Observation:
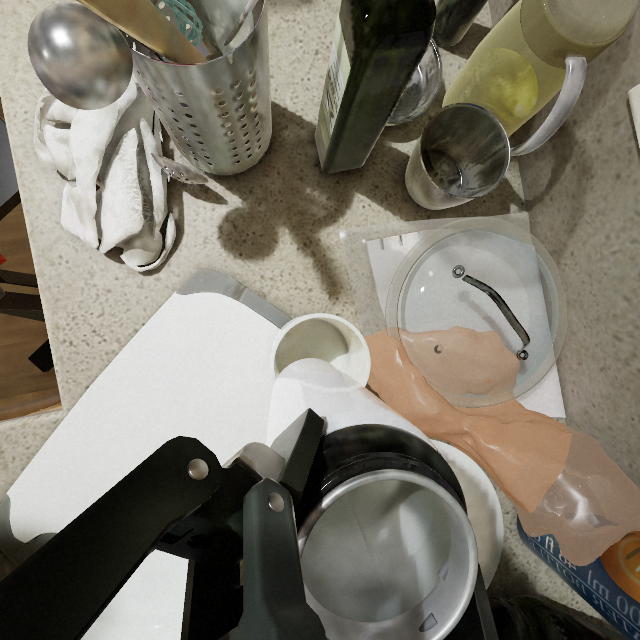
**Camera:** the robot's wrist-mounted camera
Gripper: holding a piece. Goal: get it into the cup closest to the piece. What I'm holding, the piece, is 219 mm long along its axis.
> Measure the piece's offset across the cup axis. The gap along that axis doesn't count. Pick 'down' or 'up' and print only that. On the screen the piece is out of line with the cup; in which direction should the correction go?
up

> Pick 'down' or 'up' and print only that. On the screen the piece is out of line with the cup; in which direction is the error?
down

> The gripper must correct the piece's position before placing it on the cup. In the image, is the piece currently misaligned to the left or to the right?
To the left

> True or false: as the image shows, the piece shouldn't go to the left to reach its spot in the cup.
True

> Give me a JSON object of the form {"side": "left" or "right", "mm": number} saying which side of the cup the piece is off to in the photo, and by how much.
{"side": "left", "mm": 10}
